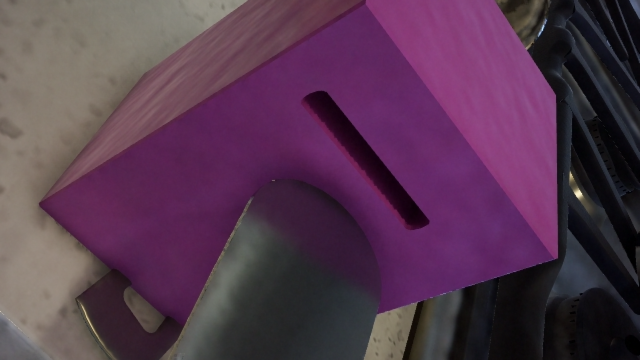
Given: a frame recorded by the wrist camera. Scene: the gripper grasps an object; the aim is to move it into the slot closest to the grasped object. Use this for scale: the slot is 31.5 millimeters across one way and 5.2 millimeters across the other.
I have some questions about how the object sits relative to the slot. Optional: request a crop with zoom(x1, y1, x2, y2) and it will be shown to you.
zoom(180, 0, 540, 360)
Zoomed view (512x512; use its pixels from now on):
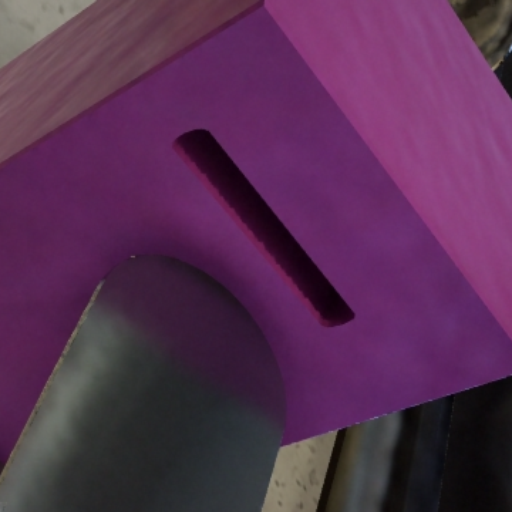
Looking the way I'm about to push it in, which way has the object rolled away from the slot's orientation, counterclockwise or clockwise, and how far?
Counterclockwise, 9°.
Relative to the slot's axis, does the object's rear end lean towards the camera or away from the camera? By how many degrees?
1° away
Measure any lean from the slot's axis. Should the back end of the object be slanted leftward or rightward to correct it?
It should be slanted rightward.
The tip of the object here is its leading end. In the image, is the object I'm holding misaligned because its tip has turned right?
Yes
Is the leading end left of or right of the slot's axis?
Left
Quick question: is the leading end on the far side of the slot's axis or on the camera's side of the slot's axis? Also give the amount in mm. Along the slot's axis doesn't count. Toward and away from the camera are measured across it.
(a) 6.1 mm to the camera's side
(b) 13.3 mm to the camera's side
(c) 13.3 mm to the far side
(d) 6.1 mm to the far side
d
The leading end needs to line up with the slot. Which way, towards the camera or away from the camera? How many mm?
6.1 mm towards
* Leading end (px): (223,290)
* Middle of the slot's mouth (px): (267,234)
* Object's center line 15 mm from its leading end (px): (186,384)
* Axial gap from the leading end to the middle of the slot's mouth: 4.8 mm
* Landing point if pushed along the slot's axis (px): (232,263)
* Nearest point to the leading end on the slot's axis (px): (258,260)
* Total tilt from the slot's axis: 3°
